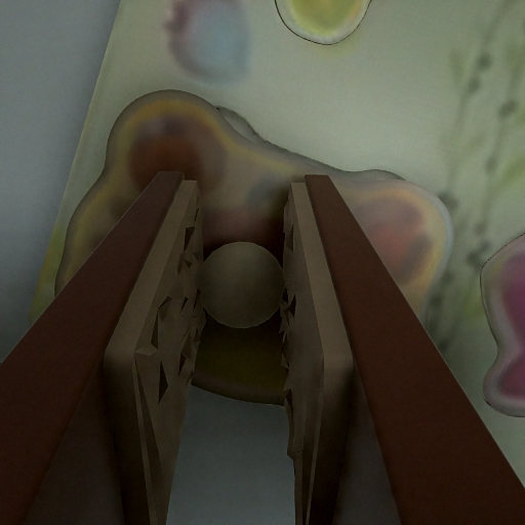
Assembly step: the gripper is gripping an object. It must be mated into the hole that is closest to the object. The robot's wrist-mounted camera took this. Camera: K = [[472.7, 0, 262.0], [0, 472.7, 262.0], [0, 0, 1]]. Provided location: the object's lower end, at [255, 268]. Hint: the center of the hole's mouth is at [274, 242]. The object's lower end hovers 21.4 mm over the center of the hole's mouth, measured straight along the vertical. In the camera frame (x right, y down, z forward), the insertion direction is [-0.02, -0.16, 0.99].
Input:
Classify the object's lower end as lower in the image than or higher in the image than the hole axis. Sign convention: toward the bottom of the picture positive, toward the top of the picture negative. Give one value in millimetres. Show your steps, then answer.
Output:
Leading end at [255, 268], hole at [274, 242]
Gap along the axis ≈ 21.4 mm
Pushed straight in, it lands at [255, 250]
Its miss has a component of 8.8 px toward the bottom of the picture
Scale that way ≈ 4.7 px/mm
Offset = 8.8 / 4.7 = 1.9 mm
Final answer: 1.9
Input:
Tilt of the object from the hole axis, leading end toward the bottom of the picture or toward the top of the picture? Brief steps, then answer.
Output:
Leading end at [255, 268]
10 mm back along its center line: [256, 277]
If it were straight, that would be at [256, 279]
The difference has a component of 2.1 px toward the top of the picture
At about 6.74 px/mm, that's 2.1 / 6.74 = 0.3 mm
Its tail end leans asin(0.3 / 10) = 2° that way, so its leading end points toward the bottom of the picture
Final answer: Down
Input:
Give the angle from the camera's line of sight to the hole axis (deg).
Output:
7
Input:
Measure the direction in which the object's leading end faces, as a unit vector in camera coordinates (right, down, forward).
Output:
[-0.02, -0.13, 0.99]
